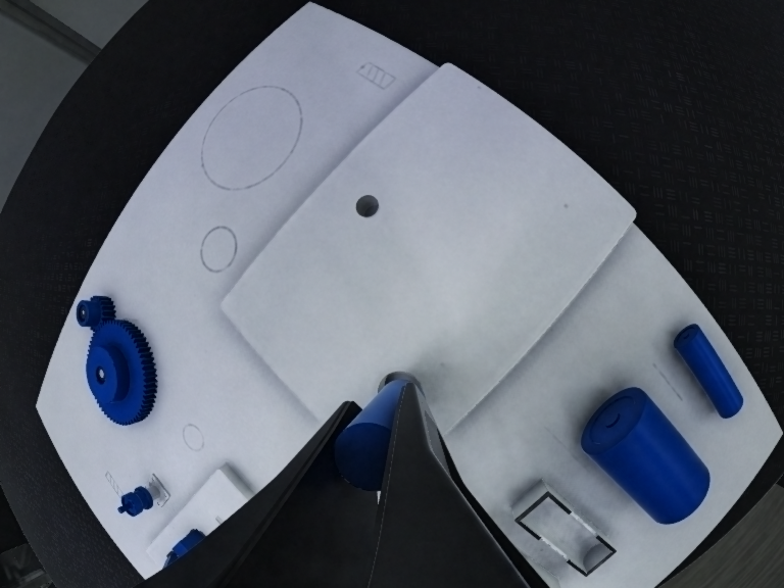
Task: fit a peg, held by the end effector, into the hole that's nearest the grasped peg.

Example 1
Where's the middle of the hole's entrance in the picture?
(399, 393)
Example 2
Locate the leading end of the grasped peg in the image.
(402, 402)
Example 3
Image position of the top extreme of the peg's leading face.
(402, 378)
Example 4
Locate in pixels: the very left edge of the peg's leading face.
(378, 401)
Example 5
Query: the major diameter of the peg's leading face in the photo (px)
48 px
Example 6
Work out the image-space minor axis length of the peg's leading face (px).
45 px
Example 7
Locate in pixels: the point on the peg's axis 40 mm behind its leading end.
(377, 444)
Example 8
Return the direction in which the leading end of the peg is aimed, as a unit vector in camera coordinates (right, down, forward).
[0.17, 0.04, 0.98]
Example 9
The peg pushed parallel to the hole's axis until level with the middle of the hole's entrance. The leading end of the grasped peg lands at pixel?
(407, 393)
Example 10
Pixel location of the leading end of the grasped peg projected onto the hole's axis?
(393, 402)
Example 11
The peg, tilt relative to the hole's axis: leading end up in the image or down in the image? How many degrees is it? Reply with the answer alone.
up, 1 degree
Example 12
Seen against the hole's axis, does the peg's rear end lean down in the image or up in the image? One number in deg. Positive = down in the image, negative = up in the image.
1
